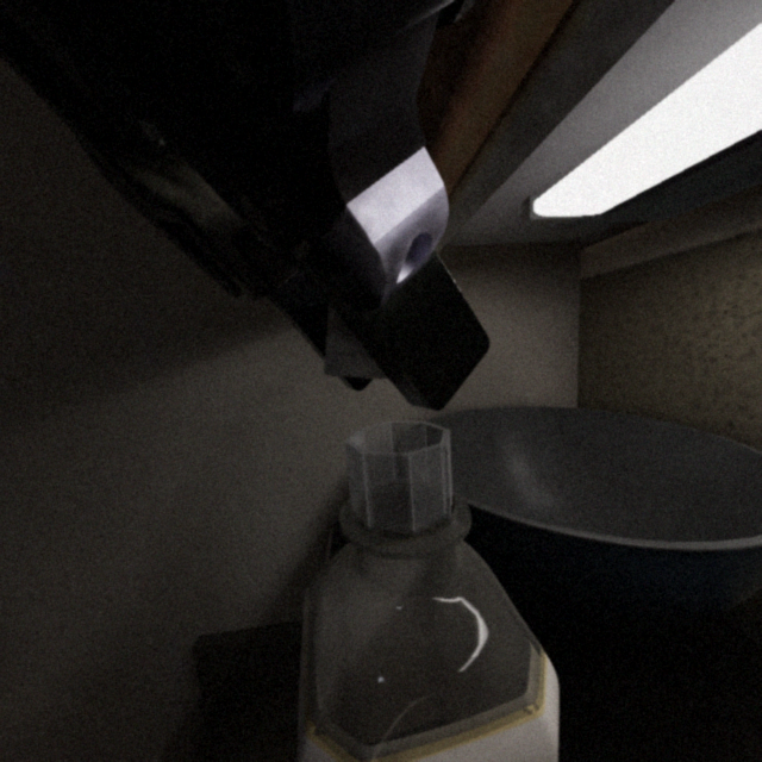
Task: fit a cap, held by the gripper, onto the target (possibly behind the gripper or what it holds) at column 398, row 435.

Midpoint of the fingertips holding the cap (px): (408, 373)
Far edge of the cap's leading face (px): (385, 372)
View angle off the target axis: 71 degrees
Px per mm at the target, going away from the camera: 1.3
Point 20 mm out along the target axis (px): (393, 354)
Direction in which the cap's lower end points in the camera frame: [-0.03, 1.00, 0.08]
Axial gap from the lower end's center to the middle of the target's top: 14.5 mm
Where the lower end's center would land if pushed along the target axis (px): (388, 428)

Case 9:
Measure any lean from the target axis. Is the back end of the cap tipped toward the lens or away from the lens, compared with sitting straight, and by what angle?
Away from the lens, 4°

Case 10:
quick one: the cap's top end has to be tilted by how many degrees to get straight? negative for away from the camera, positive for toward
+4°

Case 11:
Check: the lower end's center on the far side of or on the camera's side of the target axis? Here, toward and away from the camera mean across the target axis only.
Far side

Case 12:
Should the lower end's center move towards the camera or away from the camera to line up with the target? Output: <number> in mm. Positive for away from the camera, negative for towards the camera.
-5.8

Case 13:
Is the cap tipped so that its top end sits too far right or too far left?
right

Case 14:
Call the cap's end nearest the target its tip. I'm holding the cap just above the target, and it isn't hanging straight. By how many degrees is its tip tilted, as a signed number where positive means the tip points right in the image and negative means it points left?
-5°

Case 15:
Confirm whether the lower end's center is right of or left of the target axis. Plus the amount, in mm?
Left, 2.4 mm

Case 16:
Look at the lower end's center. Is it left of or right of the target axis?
Left
